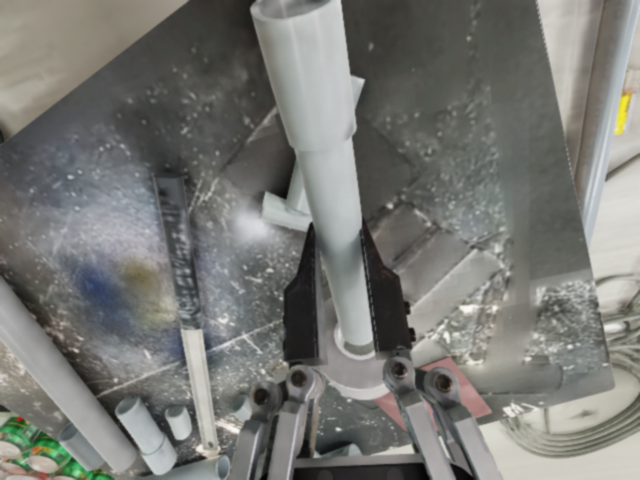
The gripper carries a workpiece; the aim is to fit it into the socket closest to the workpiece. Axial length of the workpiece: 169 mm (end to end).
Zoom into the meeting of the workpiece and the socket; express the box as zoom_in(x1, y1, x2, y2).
zoom_in(270, 210, 420, 360)
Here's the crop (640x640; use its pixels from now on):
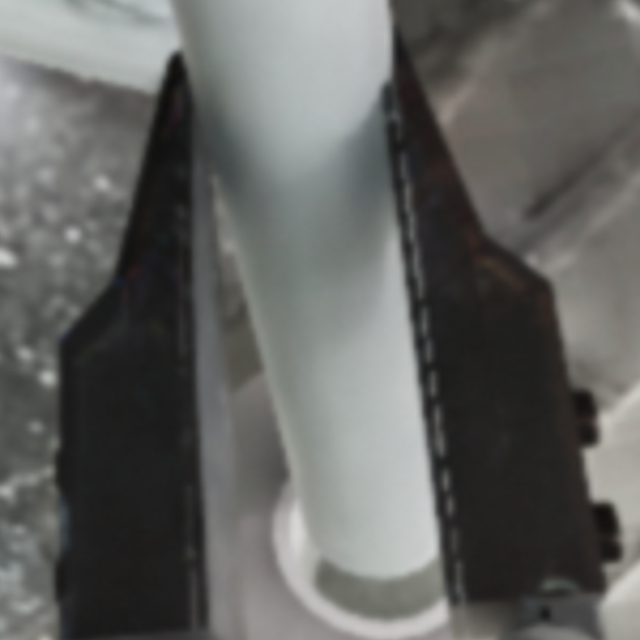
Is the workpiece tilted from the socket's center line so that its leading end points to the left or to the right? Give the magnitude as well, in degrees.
0 degrees
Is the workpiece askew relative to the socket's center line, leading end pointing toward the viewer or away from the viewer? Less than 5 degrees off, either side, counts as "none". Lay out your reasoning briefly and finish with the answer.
Leading end at (375, 516)
50 mm back along its center line: (331, 294)
If it were straight, that would be at (350, 391)
The difference has a component of 104.5 px away from the viewer
At about 7.96 px/mm, that's 104.5 / 7.96 = 13.1 mm
Its rear end leans asin(13.1 / 50) = 15° that way, so its leading end points toward the viewer
Answer: toward
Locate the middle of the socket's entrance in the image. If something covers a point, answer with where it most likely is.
(378, 532)
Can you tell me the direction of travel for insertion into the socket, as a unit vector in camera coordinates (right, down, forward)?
[0.15, 0.52, 0.84]
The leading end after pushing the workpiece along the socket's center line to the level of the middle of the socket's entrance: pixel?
(379, 538)
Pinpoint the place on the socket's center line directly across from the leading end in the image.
(374, 510)
